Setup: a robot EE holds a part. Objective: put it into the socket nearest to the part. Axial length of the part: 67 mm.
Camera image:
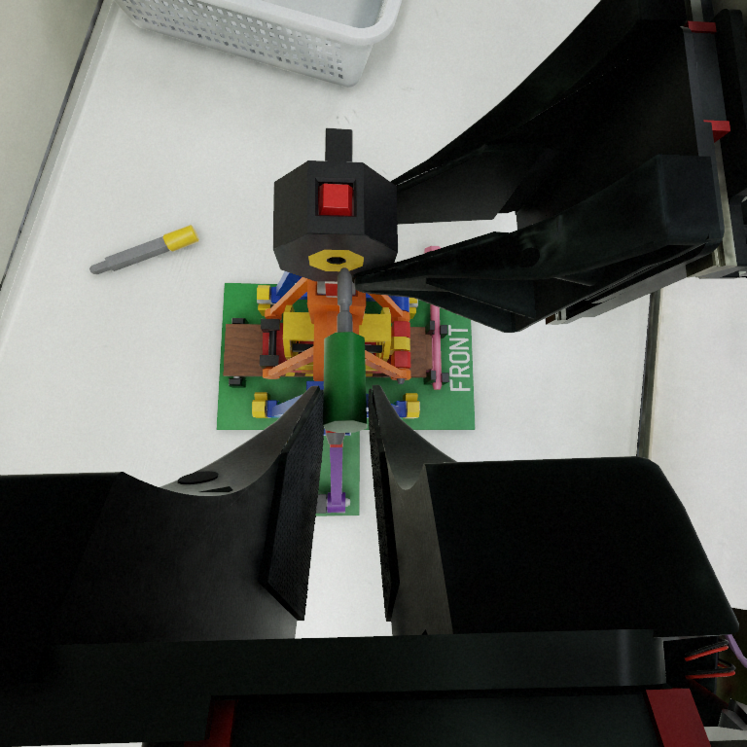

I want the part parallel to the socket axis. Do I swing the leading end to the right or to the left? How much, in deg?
Left, 1°
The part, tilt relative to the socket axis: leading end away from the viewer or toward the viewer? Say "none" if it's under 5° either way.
Away
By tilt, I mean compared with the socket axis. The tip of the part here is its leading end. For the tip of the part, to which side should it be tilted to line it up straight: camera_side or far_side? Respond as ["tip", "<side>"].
["tip", "camera_side"]
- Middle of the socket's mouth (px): (336, 261)
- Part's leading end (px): (344, 269)
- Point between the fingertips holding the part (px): (343, 380)
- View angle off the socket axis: 67°
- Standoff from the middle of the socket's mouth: 2.9 mm
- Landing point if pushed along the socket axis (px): (344, 262)
